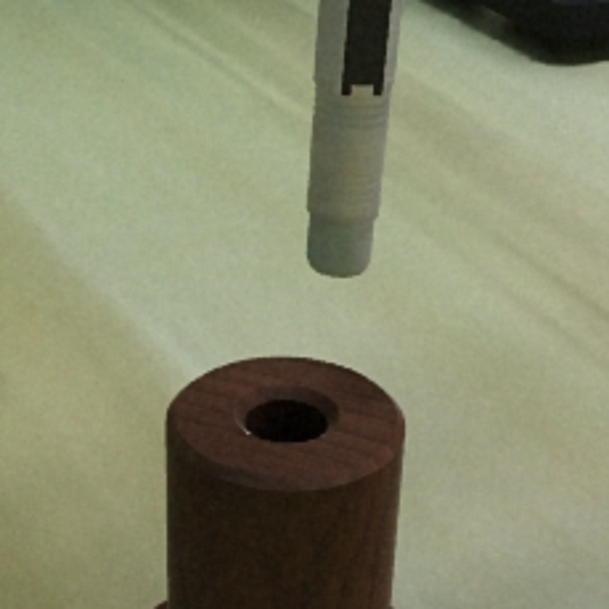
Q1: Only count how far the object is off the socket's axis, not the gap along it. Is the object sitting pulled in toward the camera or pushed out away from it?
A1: Pushed out away from the camera, 1 mm.

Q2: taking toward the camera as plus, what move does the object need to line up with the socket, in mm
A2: +1 mm

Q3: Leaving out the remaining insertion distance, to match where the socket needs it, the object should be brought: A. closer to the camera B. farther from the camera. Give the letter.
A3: A

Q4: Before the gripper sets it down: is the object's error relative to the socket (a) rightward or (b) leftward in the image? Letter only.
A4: a

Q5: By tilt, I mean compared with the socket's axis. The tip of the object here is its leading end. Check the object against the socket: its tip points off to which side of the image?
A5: Left

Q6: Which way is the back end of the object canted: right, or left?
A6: It's canted right.

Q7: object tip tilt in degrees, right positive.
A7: -1.7
